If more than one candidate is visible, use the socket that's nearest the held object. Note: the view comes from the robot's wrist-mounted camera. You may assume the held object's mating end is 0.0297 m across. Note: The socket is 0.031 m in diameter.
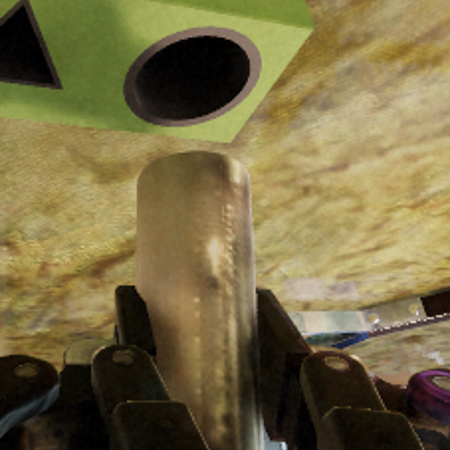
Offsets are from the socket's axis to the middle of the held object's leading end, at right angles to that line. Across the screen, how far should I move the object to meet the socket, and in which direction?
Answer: 5.5 mm to the right
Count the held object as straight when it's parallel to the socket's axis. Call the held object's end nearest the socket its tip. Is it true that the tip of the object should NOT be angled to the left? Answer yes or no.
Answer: no
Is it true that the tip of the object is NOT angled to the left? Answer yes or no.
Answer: yes
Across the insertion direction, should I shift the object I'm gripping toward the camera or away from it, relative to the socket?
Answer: I should shift it toward the camera.
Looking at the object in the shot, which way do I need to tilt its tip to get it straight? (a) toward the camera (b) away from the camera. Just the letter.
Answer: b
